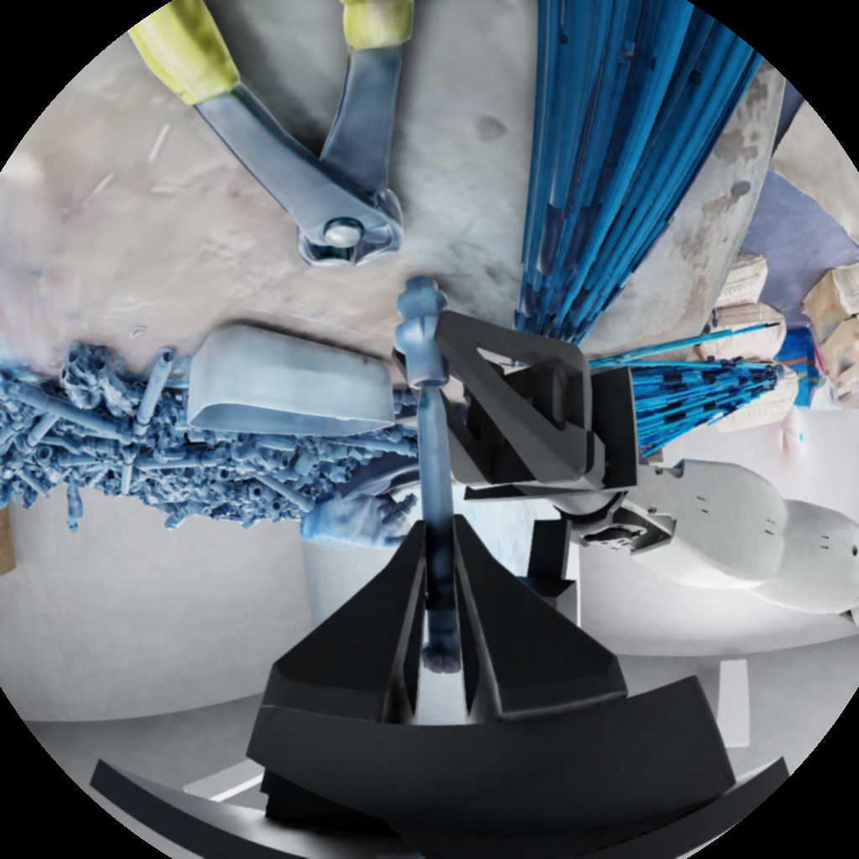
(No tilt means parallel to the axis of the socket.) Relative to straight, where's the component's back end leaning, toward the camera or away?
It's leaning toward the camera.
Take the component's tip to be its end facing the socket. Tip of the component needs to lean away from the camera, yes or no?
No
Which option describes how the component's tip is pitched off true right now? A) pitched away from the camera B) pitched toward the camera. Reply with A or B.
A
